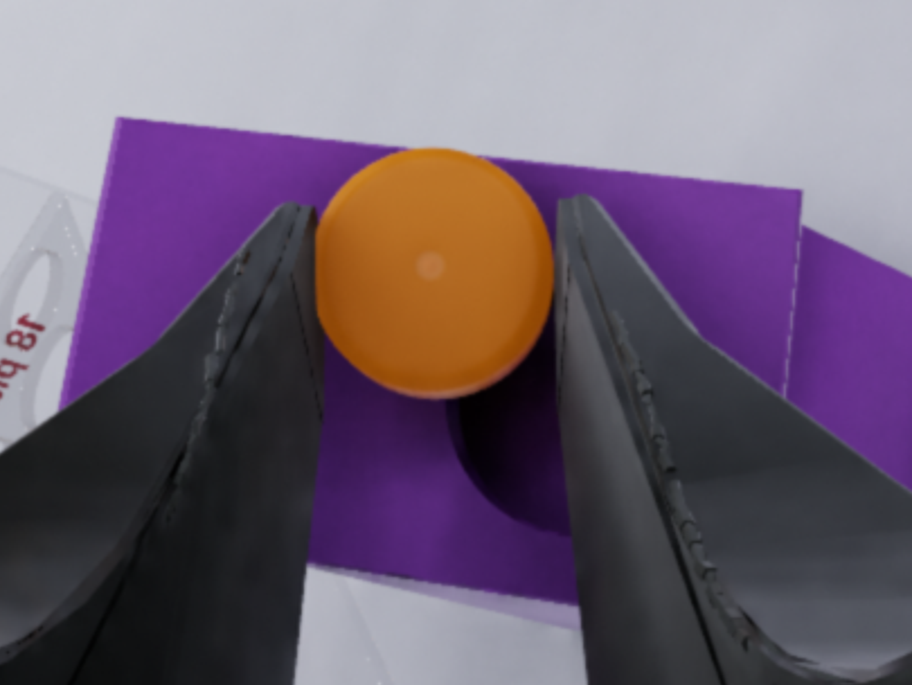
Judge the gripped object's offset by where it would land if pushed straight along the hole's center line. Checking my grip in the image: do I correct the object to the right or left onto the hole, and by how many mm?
Right, 12 mm
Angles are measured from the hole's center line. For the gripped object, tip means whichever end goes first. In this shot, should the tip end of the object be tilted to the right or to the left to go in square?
It should be tilted to the right.
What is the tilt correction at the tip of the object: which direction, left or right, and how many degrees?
Right, 8°
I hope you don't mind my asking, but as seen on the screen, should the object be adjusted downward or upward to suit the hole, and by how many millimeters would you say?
Downward, 10 mm
